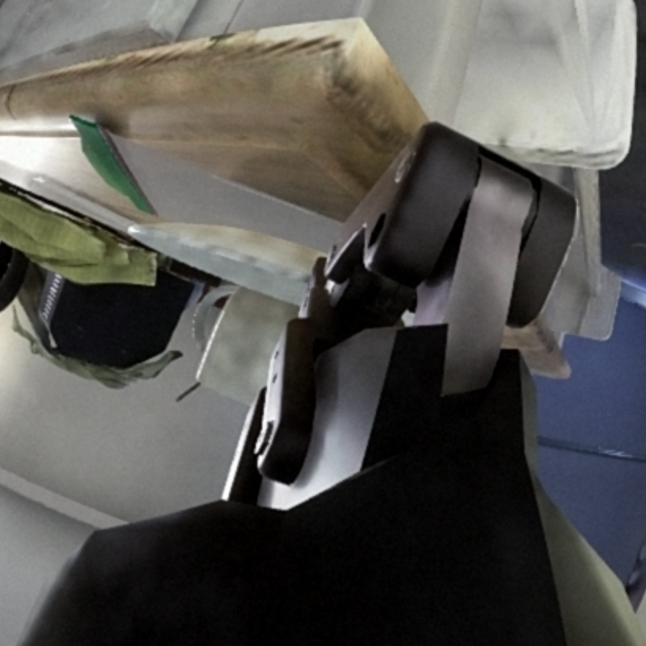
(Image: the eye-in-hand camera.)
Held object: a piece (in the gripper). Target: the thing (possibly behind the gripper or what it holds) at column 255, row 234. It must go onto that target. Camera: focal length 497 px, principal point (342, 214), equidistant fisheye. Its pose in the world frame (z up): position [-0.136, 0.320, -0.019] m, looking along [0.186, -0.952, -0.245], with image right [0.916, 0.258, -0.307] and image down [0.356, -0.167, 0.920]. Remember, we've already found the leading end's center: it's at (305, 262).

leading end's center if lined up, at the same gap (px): (253, 241)
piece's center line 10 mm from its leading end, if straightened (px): (299, 281)
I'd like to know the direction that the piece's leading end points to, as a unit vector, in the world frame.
[-0.01, 0.00, -1.00]
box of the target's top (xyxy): [41, 107, 505, 294]
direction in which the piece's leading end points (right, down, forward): [0.30, -0.92, 0.24]
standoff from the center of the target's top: 4.1 mm
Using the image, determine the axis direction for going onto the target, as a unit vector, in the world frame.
[0.00, 0.00, -1.00]
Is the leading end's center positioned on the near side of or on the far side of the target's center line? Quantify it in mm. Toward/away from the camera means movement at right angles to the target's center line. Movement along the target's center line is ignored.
Hard to tell from this view: probably between 0.0 mm and 20.0 mm to the far side. A closer look or another angle would help.
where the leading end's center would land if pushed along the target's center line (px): (308, 254)
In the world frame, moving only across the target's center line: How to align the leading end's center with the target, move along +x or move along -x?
-x
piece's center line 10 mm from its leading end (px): (299, 281)
